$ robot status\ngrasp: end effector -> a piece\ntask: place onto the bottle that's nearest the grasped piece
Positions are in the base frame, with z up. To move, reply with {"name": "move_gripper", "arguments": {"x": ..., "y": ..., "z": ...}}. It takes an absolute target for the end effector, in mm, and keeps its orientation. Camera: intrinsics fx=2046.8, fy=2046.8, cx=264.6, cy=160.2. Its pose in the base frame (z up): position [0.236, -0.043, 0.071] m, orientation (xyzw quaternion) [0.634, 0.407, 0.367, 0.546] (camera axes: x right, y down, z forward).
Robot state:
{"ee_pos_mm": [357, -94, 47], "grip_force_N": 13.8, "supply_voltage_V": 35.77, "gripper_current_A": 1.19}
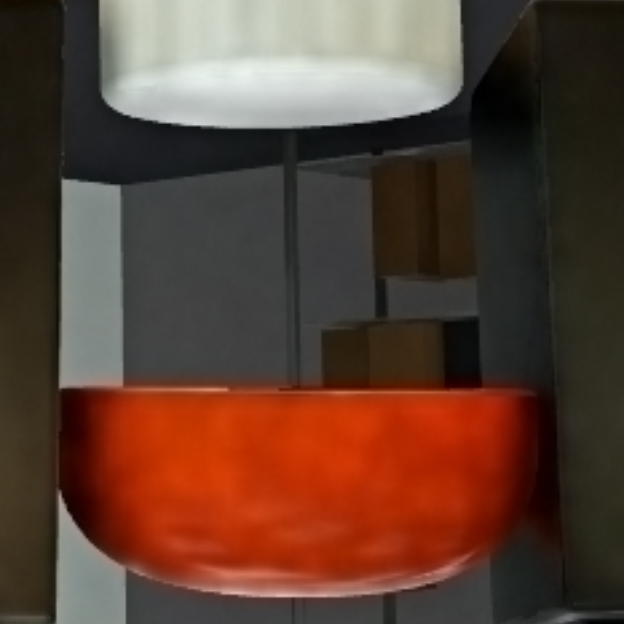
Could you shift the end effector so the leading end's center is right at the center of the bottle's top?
{"name": "move_gripper", "arguments": {"x": 354, "y": -93, "z": 30}}
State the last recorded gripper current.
1.19 A
